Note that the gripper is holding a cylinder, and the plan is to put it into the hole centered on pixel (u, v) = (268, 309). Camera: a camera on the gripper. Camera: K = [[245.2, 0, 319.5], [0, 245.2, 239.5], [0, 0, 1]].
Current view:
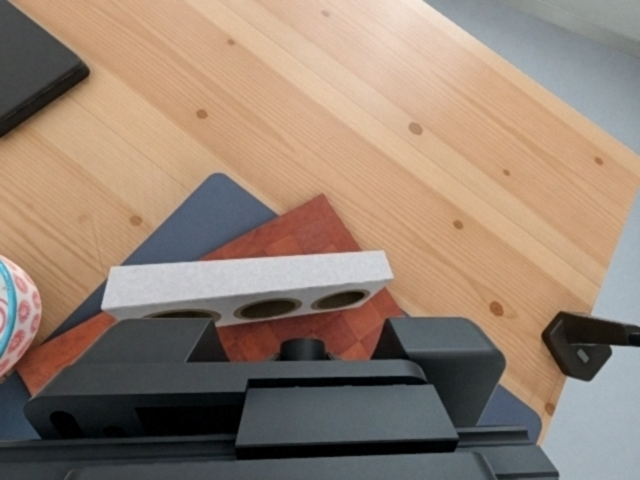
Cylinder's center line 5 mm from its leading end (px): (303, 353)
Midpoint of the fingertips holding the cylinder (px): (301, 357)
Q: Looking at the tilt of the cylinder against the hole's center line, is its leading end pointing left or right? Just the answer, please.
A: Right
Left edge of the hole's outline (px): (240, 314)
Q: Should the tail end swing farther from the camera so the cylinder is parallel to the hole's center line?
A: Yes
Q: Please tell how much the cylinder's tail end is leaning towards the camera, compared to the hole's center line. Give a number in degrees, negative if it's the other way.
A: 8
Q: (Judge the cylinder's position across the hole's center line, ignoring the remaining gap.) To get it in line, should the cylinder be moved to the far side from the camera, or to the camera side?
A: To the camera side, 8.4 mm.
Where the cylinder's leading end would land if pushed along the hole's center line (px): (297, 308)
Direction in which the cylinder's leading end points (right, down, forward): [-0.03, -0.78, 0.63]
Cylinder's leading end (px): (303, 344)
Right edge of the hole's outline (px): (296, 305)
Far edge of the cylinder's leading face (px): (302, 351)
